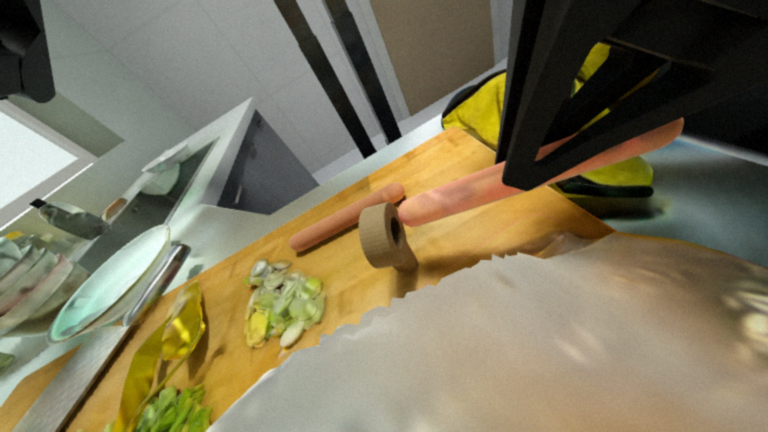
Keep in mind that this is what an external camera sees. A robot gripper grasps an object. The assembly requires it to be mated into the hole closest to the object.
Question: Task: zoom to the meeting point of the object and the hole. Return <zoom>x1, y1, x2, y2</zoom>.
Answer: <zoom>360, 150, 530, 320</zoom>
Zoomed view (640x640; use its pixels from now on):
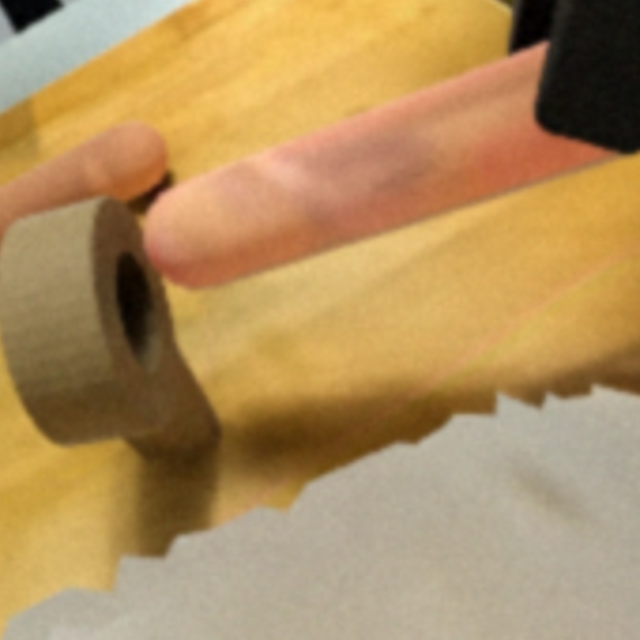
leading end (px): (148, 252)
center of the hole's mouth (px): (139, 310)
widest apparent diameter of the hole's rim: 123 px
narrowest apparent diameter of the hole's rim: 36 px
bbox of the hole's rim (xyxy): [115, 251, 160, 371]
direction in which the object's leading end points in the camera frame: [-0.85, 0.31, 0.42]
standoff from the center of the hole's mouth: 0.0018 m
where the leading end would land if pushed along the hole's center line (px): (139, 255)

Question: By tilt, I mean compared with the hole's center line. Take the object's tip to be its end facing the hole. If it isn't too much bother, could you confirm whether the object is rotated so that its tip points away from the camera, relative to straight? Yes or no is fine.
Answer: Yes

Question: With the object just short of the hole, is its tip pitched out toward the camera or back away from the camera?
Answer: Back away from the camera

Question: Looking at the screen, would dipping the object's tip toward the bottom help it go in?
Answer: No

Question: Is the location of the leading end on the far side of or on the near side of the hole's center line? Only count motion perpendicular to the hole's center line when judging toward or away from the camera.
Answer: far side

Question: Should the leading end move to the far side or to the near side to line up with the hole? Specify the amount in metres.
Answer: 0.0075 m to the near side

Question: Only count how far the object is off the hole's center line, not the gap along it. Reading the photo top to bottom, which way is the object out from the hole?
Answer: Toward the top

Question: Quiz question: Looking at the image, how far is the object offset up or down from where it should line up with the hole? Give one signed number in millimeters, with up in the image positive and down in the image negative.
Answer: +9.1 mm
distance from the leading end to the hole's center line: 0.0118 m
